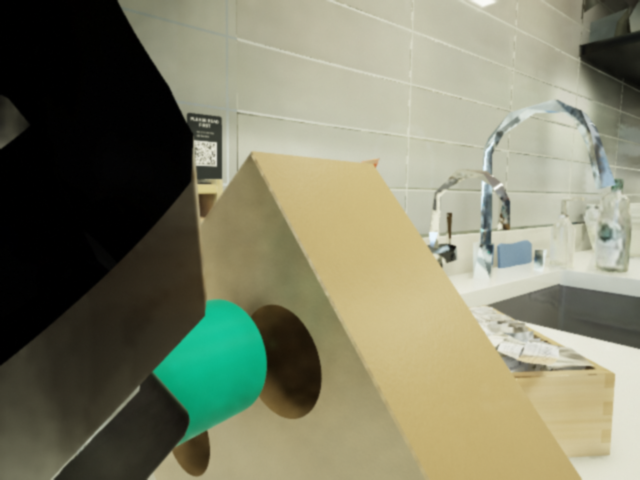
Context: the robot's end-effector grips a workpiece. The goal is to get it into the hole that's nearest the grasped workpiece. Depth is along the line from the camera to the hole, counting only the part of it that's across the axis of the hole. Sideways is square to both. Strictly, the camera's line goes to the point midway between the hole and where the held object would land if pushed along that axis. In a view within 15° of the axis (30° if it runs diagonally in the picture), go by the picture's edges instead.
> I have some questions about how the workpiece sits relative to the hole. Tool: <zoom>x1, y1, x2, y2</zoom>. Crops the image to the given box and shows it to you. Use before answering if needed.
<zoom>50, 150, 370, 470</zoom>
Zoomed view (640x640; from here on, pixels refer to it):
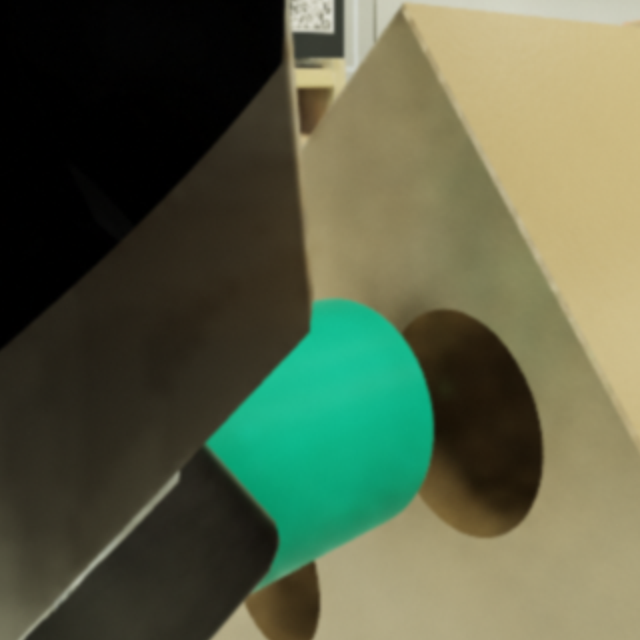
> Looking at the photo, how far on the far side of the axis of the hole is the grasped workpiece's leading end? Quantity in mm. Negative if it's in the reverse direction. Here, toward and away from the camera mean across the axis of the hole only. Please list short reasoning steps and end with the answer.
Leading end at (345, 410), hole at (457, 422)
Gap along the axis ≈ 13.6 mm
Pushed straight in, it lands at (425, 384)
Its miss has a component of 19.3 px to the far side
Scale that way ≈ 4.47 px/mm
Offset = 19.3 / 4.47 = 4.3 mm
Final answer: 4.3
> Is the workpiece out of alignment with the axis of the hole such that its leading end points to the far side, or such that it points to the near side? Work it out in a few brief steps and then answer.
Leading end at (345, 410)
10 mm back along its center line: (286, 432)
If it were straight, that would be at (276, 433)
The difference has a component of 8.0 px to the near side
At about 4.16 px/mm, that's 8.0 / 4.16 = 1.9 mm
Its tail end leans asin(1.9 / 10) = 11° that way, so its leading end points to the far side
Final answer: far side
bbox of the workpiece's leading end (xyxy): [266, 298, 436, 525]
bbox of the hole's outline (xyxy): [386, 309, 543, 537]
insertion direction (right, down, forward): [0.67, -0.07, 0.74]
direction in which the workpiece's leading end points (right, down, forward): [0.52, -0.03, 0.85]
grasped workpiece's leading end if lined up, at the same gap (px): (377, 453)
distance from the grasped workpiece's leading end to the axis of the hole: 7.7 mm
